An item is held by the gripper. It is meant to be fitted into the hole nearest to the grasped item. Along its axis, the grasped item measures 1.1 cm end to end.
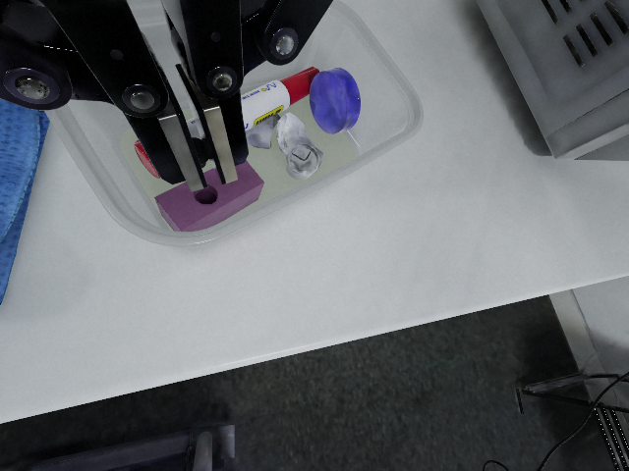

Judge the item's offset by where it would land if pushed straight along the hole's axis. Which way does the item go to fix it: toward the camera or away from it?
Toward the camera, 5 mm.
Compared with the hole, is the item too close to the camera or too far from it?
Too far
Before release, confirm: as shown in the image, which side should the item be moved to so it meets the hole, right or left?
Right
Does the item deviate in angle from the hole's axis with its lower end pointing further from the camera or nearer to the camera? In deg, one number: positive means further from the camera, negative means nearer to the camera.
3
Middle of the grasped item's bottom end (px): (198, 163)
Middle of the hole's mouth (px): (205, 194)
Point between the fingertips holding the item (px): (206, 169)
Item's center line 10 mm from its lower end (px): (195, 150)
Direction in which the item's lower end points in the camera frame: [-0.26, 0.27, 0.93]
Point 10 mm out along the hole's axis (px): (205, 184)
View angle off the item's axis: 30°
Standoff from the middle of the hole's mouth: 20 mm
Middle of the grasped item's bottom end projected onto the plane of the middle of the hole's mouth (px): (199, 185)
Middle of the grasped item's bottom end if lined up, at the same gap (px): (205, 173)
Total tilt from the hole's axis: 6°
